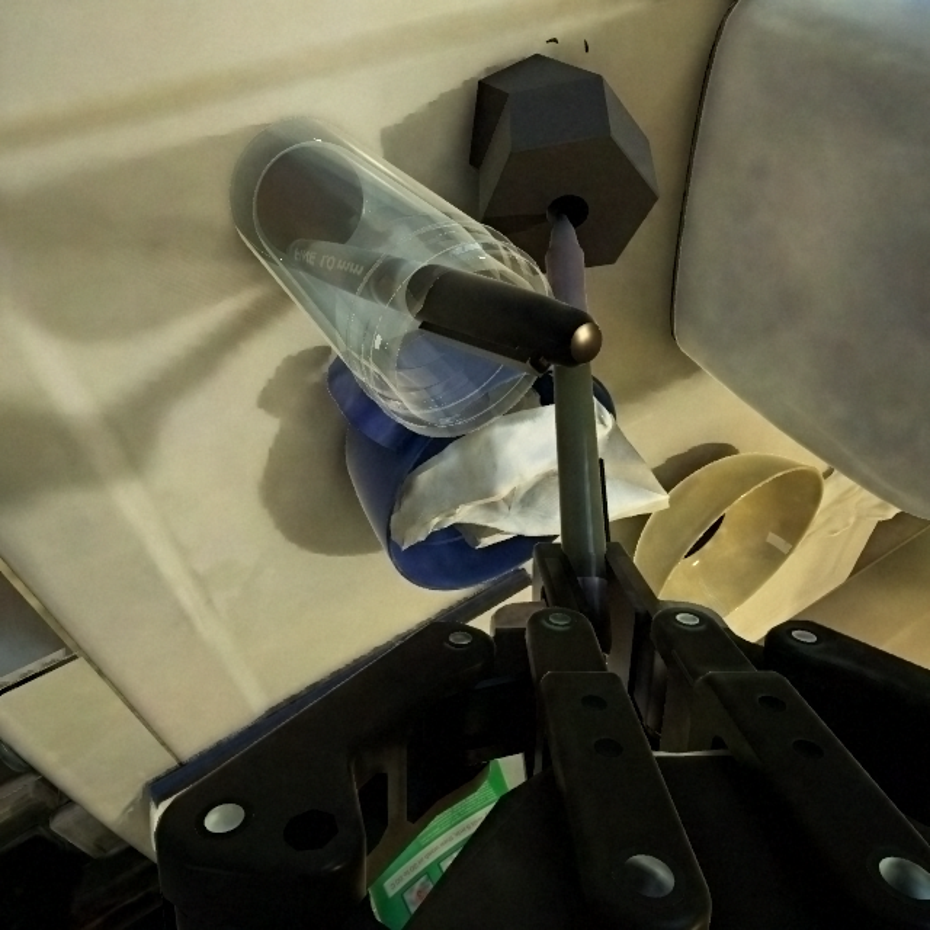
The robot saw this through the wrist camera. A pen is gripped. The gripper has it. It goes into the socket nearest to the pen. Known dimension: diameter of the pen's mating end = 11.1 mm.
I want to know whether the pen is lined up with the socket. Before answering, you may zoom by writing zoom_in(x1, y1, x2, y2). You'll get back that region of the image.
zoom_in(500, 160, 670, 330)
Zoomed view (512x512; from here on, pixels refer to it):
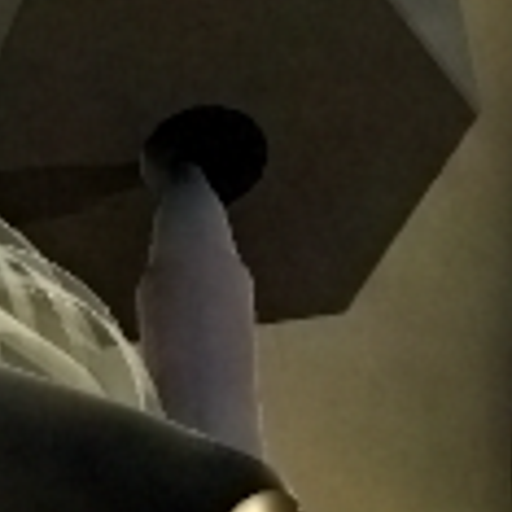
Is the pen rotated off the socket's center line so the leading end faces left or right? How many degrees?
Right, 1 deg
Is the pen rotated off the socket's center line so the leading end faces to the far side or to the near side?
Near side
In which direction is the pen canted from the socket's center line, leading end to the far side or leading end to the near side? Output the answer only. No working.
Near side
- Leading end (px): (186, 172)
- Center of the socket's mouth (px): (203, 159)
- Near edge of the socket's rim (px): (199, 106)
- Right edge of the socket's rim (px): (268, 149)
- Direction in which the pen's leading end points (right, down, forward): [0.02, -0.89, 0.46]
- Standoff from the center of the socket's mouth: 1.8 mm
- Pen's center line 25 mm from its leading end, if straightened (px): (202, 350)
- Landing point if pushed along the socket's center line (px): (185, 160)
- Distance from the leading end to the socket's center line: 1.8 mm
